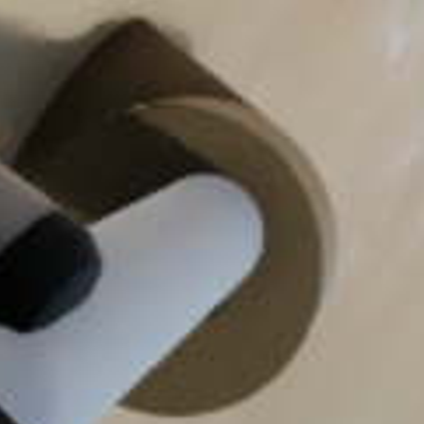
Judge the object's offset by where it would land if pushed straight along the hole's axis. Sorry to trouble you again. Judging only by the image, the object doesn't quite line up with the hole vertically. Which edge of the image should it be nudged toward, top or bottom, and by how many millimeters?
Bottom, 7 mm
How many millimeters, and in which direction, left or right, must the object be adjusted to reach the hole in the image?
9 mm, left
